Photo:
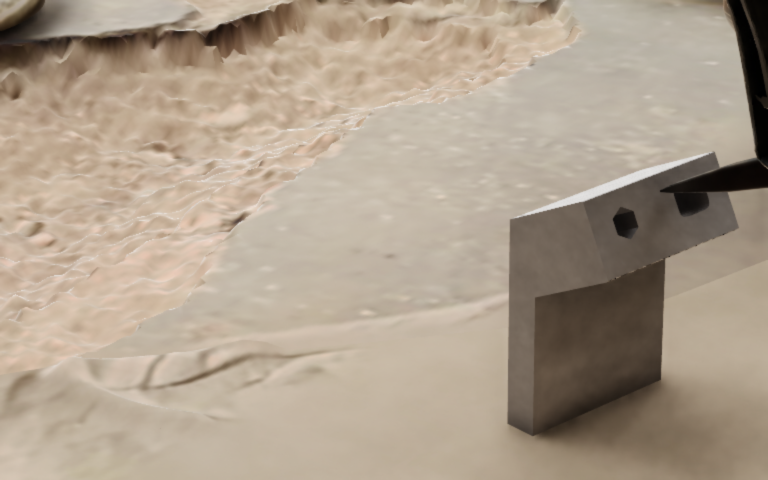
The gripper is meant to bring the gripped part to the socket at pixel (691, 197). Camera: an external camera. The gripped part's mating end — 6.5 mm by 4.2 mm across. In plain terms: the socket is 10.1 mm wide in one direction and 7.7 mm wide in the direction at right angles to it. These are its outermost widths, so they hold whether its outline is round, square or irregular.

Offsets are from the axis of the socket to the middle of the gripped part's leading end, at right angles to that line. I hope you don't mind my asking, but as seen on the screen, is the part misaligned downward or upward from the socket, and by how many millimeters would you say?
Upward, 3 mm

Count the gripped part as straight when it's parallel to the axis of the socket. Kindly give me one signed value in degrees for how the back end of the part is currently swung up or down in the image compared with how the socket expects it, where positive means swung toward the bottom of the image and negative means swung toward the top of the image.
+2.8°

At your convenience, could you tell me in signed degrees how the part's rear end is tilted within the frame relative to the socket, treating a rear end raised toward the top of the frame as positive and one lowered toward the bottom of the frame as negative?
-2.8°

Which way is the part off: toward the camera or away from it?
Toward the camera, 8 mm.

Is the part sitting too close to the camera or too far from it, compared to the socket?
Too close
